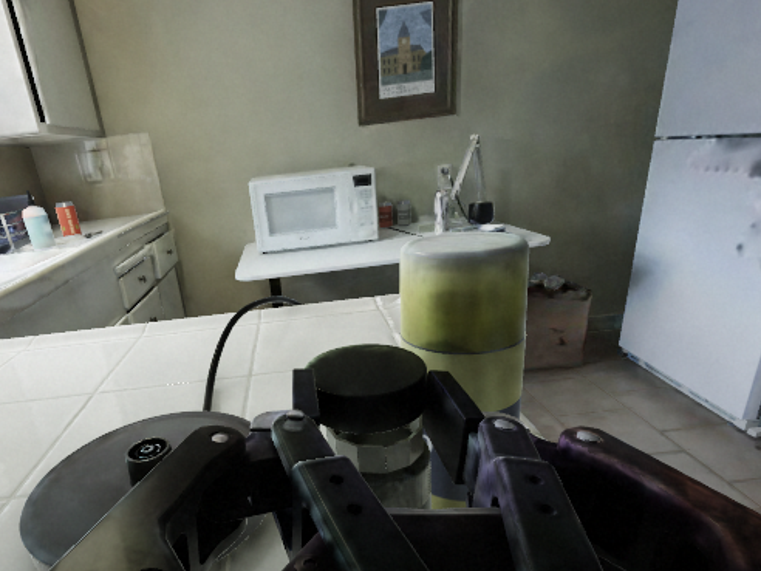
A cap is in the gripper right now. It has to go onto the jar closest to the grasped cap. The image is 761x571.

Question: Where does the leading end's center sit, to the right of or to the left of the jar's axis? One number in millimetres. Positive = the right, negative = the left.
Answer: -2.9

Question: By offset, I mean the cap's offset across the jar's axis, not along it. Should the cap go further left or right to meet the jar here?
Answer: right

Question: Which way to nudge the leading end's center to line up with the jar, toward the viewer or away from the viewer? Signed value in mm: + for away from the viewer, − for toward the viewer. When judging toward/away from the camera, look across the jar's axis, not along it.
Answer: +8.7
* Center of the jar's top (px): (374, 420)
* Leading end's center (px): (365, 401)
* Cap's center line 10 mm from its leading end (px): (363, 377)
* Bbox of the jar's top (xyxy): [326, 397, 422, 447]
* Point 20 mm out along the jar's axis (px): (371, 374)
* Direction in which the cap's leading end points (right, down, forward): [0.12, 0.91, 0.40]
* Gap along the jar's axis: 13.3 mm
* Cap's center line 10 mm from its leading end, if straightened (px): (363, 377)
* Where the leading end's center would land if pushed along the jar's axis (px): (367, 432)
